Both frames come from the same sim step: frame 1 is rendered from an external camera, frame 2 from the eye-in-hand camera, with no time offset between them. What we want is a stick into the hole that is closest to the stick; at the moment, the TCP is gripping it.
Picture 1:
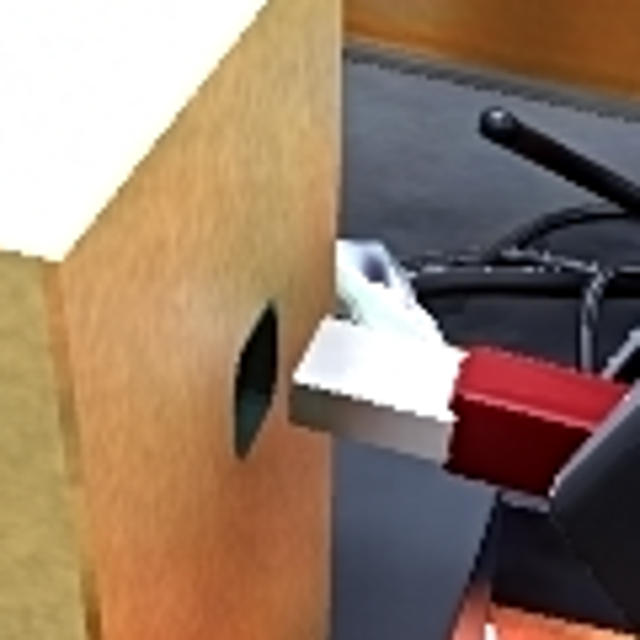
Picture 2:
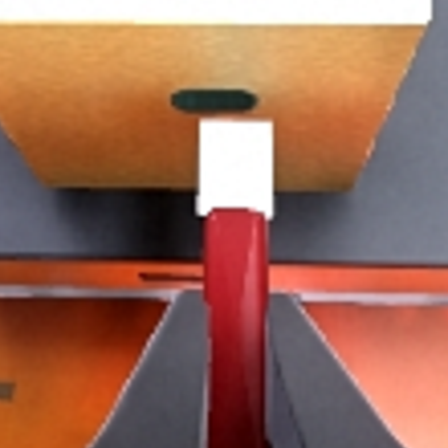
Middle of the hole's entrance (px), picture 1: (257, 379)
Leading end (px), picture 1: (305, 368)
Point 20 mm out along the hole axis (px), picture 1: (564, 442)
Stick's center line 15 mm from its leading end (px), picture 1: (529, 426)
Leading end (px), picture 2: (235, 123)
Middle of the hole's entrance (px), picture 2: (214, 101)
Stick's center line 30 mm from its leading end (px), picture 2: (235, 418)
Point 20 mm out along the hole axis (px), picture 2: (212, 286)
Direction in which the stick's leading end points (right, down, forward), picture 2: [0.02, -0.93, 0.37]
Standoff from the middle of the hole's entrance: 2.5 mm
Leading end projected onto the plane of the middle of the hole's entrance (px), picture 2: (235, 102)
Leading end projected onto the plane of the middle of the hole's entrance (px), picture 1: (268, 361)
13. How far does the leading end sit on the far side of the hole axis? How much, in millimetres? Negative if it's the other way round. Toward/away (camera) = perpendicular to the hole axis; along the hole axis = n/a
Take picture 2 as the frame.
+0.1
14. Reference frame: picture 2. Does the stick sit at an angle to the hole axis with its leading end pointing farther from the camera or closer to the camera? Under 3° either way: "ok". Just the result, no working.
Closer
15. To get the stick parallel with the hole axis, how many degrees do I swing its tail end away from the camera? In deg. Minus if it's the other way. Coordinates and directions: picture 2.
-3.7
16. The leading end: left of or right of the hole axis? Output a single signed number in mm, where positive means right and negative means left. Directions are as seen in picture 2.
+2.4
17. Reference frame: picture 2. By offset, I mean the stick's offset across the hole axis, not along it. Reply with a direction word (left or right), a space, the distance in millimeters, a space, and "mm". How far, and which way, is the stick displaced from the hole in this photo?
right 2.4 mm
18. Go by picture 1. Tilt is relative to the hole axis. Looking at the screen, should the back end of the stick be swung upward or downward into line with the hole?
upward
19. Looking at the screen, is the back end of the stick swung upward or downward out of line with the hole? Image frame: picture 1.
downward
